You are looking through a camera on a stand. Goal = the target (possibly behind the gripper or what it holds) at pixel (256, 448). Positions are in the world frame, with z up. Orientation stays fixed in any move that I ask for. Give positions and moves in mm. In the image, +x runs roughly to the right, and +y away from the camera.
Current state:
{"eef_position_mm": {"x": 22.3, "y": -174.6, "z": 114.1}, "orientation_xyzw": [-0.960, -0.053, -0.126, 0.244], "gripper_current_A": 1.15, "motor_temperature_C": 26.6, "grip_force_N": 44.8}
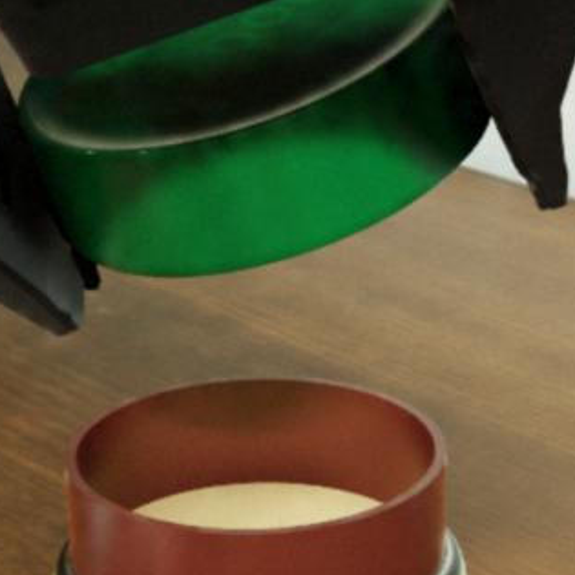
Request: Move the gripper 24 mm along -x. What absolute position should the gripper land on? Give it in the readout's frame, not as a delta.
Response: {"x": -1.7, "y": -174.6, "z": 114.1}
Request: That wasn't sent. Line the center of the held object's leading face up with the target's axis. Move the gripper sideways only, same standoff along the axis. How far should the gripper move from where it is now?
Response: {"x": -3.5, "y": -6.1, "z": 0.0}
